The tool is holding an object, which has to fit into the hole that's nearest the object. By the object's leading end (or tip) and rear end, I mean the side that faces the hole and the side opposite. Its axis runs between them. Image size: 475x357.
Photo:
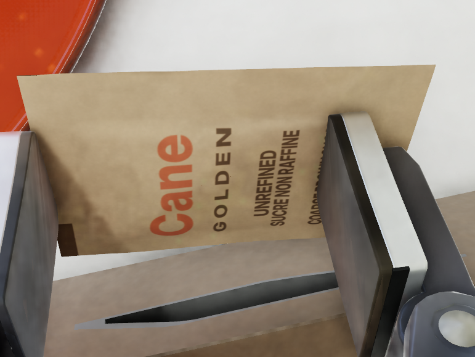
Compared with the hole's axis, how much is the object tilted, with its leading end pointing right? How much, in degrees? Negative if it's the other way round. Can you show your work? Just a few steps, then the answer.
Leading end at [225, 244]
30 mm back along its center line: [230, 131]
If it were straight, that would be at [195, 101]
The difference has a component of 29.9 px right
At about 5.8 px/mm, that's 29.9 / 5.8 = 5.2 mm
Its rear end leans asin(5.2 / 30) = 10° that way, so its leading end points left
Final answer: -10

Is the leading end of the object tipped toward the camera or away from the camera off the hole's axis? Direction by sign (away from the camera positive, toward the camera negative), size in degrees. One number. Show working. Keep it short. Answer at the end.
If it were straight, the object would be seen about 60° from end-on
It's seen about 39° from end-on
Its rear end leans 60 - 39 = 21° toward the camera, so its leading end points away from the camera
Final answer: 21

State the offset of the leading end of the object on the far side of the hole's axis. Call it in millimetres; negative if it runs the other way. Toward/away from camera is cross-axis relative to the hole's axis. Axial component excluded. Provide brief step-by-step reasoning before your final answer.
Leading end at [225, 244], hole at [269, 291]
Gap along the axis ≈ 12.4 mm
Pushed straight in, it lands at [236, 294]
Its miss has a component of 3.4 px away from the camera
Scale that way ≈ 2.74 px/mm
Offset = 3.4 / 2.74 = 1.2 mm
Final answer: 1.2
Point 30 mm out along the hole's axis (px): [245, 159]
